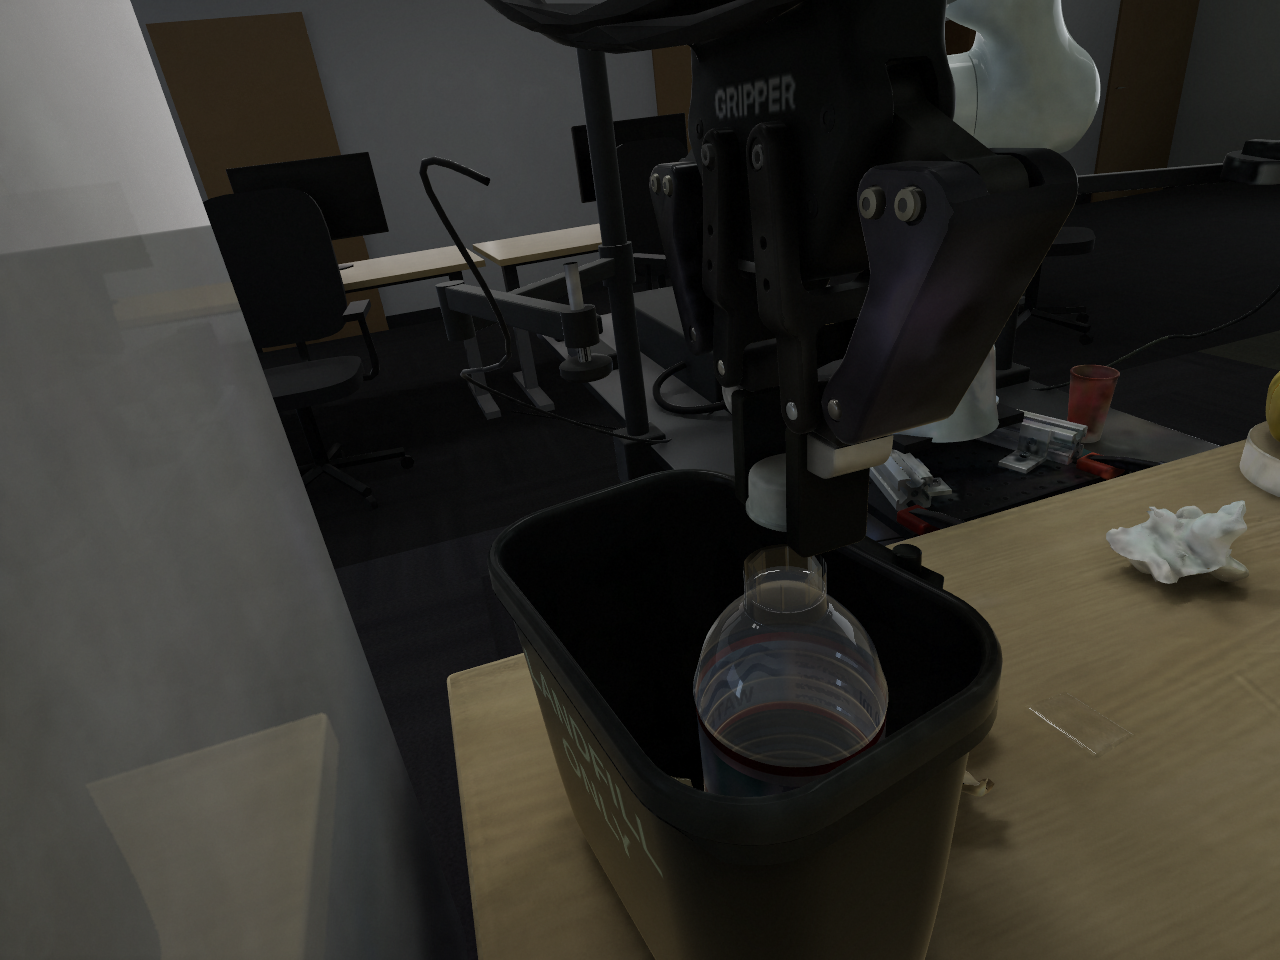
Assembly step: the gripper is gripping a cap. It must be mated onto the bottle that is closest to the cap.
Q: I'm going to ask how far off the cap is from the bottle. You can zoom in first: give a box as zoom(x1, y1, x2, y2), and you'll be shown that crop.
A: zoom(740, 460, 910, 630)
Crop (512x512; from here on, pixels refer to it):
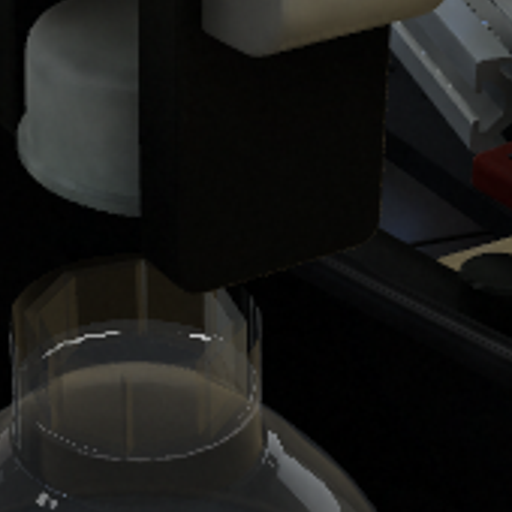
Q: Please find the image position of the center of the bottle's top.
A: [133, 316]
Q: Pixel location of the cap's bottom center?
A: [167, 144]
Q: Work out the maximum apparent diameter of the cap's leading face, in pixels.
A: 304 px
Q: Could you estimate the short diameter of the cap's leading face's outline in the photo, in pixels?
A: 143 px
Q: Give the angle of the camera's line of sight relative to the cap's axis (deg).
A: 61°
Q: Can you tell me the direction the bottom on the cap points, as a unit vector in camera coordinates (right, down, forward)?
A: [0.10, 0.89, 0.44]
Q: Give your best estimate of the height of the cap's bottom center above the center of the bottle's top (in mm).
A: 19.3 mm
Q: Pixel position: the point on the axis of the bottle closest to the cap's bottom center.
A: [128, 151]
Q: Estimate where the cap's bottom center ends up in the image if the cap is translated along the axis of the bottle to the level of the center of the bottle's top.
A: [171, 309]
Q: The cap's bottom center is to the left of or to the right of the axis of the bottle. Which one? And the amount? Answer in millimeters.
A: right, 3.7 mm
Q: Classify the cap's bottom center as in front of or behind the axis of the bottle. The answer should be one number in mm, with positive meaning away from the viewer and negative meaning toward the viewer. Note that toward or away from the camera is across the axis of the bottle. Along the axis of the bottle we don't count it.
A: 1.3
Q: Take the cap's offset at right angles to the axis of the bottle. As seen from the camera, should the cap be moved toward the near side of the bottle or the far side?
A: near
